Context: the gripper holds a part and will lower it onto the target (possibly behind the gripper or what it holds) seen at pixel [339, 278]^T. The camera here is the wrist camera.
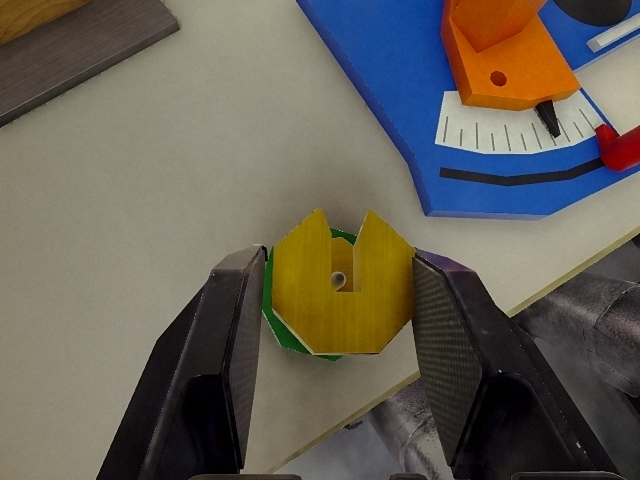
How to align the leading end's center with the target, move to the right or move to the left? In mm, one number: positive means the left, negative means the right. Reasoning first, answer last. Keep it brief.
Leading end at (340, 287), target at (339, 278)
Gap along the axis ≈ 20.6 mm
Pushed straight on, it lands at (328, 295)
Its miss has a component of 10.7 px to the left
Scale that way ≈ 3.0 px/mm
Offset = 10.7 / 3.0 = 3.6 mm
Final answer: -3.6
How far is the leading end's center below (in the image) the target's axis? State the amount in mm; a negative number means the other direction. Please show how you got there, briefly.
Leading end at (340, 287), target at (339, 278)
Gap along the axis ≈ 20.6 mm
Pushed straight on, it lands at (328, 295)
Its miss has a component of 17.7 px toward the bottom of the picture
Scale that way ≈ 3.04 px/mm
Offset = 17.7 / 3.04 = 5.8 mm
Final answer: +5.8
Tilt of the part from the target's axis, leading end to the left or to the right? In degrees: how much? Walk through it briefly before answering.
Leading end at (340, 287)
10 mm back along its center line: (344, 279)
If it were straight, that would be at (347, 282)
The difference has a component of 3.0 px to the left
At about 3.89 px/mm, that's 3.0 / 3.89 = 0.8 mm
Its tail end leans asin(0.8 / 10) = 5° that way, so its leading end points to the right
Final answer: right, 5°
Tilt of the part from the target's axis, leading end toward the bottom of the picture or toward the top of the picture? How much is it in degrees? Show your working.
Leading end at (340, 287)
10 mm back along its center line: (344, 279)
If it were straight, that would be at (347, 282)
The difference has a component of 2.4 px toward the top of the picture
At about 3.94 px/mm, that's 2.4 / 3.94 = 0.6 mm
Its tail end leans asin(0.6 / 10) = 3° that way, so its leading end points toward the bottom of the picture
Final answer: down, 3°
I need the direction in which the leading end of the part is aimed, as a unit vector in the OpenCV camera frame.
[-0.06, 0.31, 0.95]
